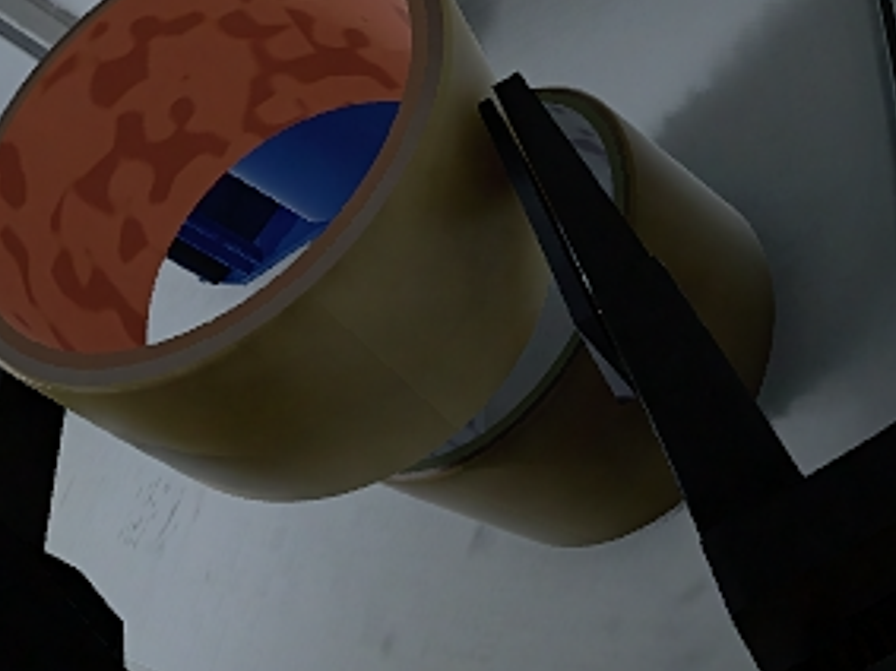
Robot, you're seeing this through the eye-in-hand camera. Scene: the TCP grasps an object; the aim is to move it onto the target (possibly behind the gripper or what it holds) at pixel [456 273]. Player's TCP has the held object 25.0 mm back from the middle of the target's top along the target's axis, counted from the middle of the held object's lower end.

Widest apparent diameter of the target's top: 445 px
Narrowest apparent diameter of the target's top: 249 px
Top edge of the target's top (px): (560, 82)

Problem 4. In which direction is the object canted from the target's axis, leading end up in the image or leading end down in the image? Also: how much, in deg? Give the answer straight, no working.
Down, 11.3°

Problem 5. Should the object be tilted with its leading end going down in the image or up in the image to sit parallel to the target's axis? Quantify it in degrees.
Up, 11.3°
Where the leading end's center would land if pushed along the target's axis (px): (422, 326)
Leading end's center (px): (320, 269)

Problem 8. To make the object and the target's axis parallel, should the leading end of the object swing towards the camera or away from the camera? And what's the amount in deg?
Towards, 23.7°

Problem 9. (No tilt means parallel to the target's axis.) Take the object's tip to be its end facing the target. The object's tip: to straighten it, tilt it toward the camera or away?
Toward, by 23.7°.
